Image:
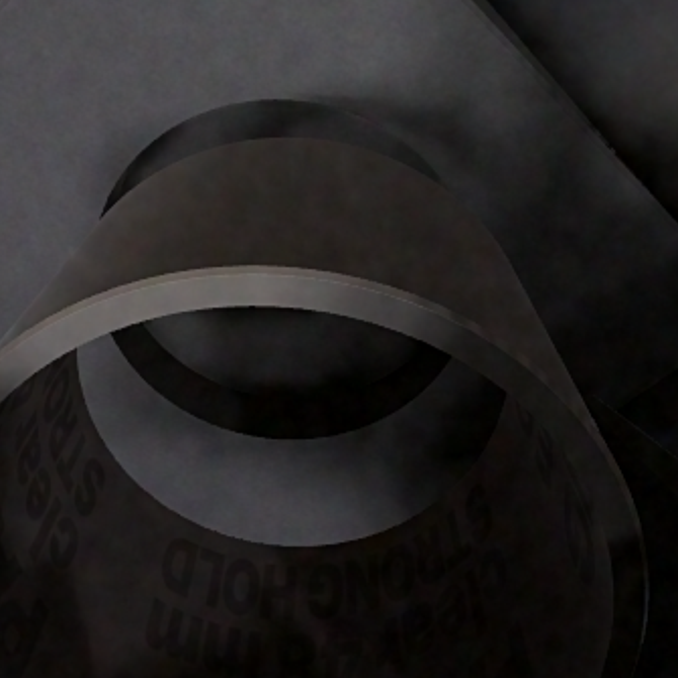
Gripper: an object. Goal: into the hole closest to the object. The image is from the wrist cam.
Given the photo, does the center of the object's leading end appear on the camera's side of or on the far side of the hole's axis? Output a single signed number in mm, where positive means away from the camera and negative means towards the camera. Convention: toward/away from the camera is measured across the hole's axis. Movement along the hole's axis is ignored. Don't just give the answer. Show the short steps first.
Leading end at (291, 366), hole at (281, 282)
Gap along the axis ≈ 33.9 mm
Pushed straight in, it lands at (303, 269)
Its miss has a component of 16.2 px towards the camera
Scale that way ≈ 3.99 px/mm
Offset = 16.2 / 3.99 = 4.1 mm
So: -4.1
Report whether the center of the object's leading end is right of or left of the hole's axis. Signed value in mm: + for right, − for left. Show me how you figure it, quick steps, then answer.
Leading end at (291, 366), hole at (281, 282)
Gap along the axis ≈ 33.9 mm
Pushed straight in, it lands at (303, 269)
Its miss has a component of 19.6 px right
Scale that way ≈ 4.5 px/mm
Offset = 19.6 / 4.5 = 4.4 mm
So: 4.4
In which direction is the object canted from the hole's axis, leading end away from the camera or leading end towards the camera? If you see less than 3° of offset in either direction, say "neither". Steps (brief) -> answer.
If it were straight, the object would be seen about 37° from end-on
It's seen about 33° from end-on
Its back end leans 37 - 33 = 4° towards the camera, so its leading end points away from the camera
So: away
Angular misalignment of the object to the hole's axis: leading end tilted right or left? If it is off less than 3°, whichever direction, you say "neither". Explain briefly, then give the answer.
Leading end at (291, 366)
30 mm back along its center line: (278, 494)
If it were straight, that would be at (274, 505)
The difference has a component of 2.3 px right
At about 7.33 px/mm, that's 2.3 / 7.33 = 0.3 mm
Its back end leans asin(0.3 / 30) = 1° that way, so its leading end points left
So: neither
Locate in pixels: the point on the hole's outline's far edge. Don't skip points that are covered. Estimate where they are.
(259, 437)
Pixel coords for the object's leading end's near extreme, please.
(326, 138)
